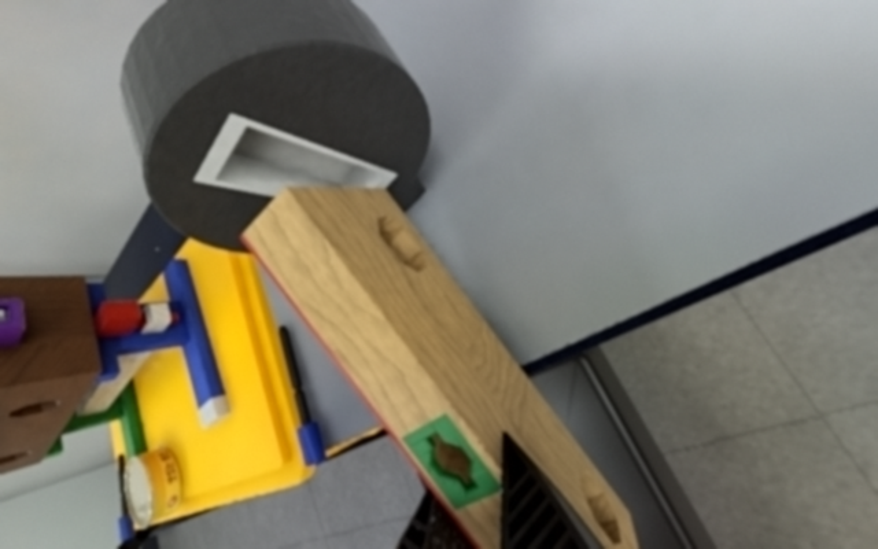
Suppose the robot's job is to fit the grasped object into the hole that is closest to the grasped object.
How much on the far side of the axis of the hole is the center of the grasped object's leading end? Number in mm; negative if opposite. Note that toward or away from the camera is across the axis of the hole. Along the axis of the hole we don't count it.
-3.4

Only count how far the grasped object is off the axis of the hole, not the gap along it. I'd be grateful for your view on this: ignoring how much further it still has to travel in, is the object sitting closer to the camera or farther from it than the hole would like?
closer

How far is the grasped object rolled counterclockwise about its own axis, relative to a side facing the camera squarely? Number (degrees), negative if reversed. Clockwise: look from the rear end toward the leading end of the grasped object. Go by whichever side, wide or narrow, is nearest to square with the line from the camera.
29

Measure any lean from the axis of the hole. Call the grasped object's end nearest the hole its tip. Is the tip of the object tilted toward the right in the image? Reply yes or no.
no

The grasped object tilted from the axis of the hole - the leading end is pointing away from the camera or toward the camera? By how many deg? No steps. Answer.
toward, 16°

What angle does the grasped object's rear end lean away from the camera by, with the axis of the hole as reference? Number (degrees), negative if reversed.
16

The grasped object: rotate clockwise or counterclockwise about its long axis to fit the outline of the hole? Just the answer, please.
counterclockwise

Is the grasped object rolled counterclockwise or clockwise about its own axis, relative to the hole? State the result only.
clockwise

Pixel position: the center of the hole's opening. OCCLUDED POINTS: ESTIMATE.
(314, 177)

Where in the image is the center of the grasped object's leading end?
(325, 207)

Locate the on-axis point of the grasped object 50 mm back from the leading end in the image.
(399, 304)

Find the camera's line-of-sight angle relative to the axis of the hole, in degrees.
50°

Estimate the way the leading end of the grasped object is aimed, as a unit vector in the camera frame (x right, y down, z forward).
[-0.60, -0.80, -0.01]

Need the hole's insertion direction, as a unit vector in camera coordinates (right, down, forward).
[-0.48, -0.83, 0.30]

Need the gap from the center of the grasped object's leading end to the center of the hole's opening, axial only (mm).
19.1 mm

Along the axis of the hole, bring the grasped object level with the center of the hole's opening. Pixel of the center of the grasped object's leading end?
(308, 173)
